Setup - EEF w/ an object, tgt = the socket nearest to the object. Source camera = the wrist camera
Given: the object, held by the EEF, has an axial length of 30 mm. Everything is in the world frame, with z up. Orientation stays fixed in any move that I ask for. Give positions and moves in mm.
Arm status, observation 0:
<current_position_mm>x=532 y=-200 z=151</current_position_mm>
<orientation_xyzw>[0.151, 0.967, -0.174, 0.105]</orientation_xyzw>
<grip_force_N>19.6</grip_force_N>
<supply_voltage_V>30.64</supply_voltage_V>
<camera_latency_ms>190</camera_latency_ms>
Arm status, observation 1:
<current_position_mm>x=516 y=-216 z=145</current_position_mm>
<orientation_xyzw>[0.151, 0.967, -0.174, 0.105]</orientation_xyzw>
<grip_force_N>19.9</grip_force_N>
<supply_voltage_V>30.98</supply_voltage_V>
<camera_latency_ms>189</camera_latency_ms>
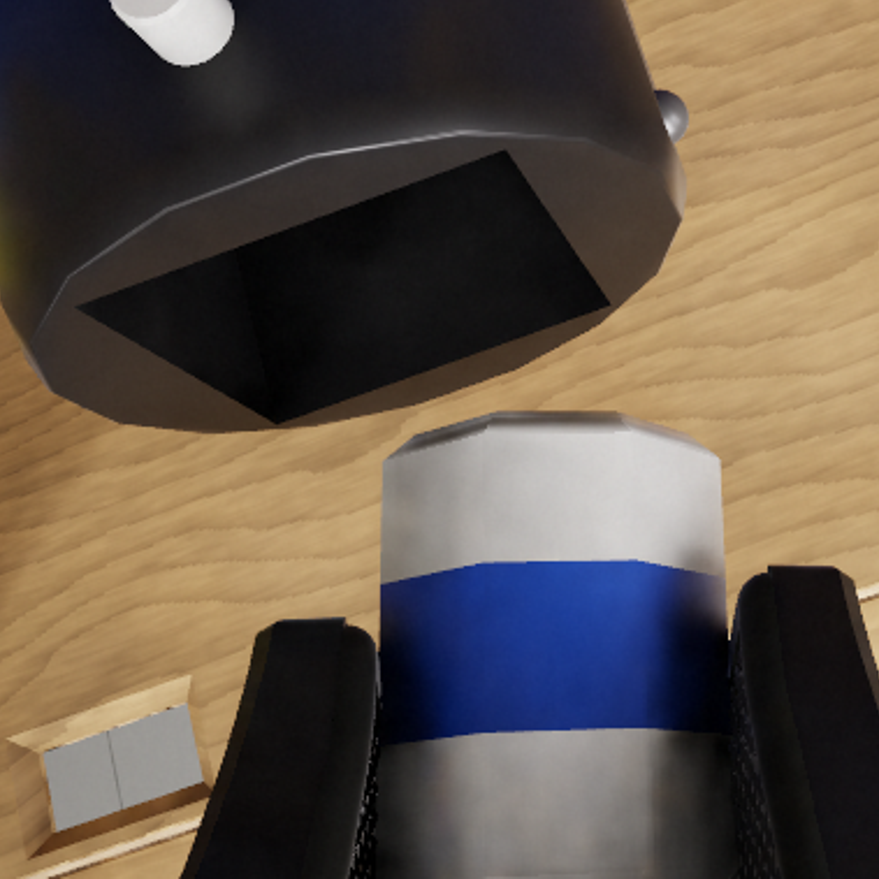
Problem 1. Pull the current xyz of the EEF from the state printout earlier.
x=516 y=-216 z=145
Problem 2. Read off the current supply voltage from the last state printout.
30.98 V
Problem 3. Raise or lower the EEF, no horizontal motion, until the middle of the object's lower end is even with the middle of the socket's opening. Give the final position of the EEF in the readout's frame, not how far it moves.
x=516 y=-216 z=132
